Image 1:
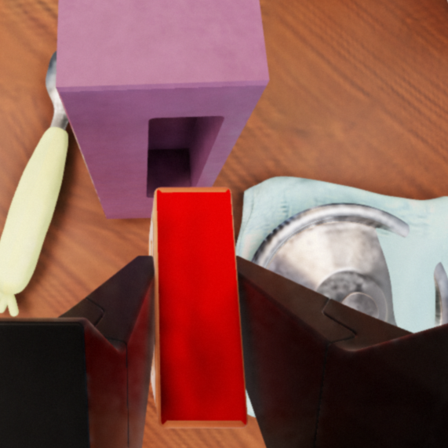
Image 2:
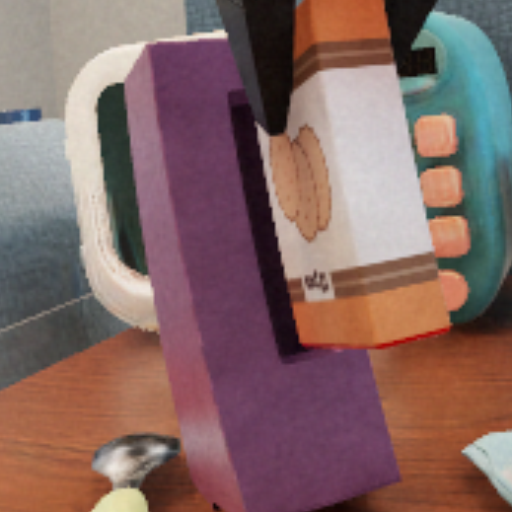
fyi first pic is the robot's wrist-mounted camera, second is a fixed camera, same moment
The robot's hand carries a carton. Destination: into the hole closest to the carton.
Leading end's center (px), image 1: (178, 221)
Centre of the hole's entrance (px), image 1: (175, 167)
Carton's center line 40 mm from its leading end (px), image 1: (183, 361)
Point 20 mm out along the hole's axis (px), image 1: (179, 227)
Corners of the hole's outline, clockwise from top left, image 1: (148, 118), (225, 115), (191, 196), (146, 197)
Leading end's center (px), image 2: (302, 196)
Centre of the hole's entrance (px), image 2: (283, 222)
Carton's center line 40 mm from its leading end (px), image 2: (361, 170)
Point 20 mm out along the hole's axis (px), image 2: (308, 214)
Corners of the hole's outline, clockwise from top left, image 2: (226, 90), (290, 84), (346, 350), (281, 366)
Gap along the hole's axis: 19.1 mm
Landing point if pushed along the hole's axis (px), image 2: (278, 206)
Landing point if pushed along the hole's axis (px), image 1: (175, 162)

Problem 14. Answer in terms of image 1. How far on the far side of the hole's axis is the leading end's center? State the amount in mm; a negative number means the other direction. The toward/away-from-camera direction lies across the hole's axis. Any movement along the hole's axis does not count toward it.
-4.5

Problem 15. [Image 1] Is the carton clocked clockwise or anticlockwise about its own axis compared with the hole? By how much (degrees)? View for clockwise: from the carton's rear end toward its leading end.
Clockwise, 1 degree

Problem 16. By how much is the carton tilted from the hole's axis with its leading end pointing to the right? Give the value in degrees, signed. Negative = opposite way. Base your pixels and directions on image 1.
1

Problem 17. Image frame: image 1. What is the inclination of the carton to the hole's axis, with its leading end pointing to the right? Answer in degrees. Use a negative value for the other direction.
1

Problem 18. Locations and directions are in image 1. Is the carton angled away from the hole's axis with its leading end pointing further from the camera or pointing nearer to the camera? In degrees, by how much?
Further, 1 degree

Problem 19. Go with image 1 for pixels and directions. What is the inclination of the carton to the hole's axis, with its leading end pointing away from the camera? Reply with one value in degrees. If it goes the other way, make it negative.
1
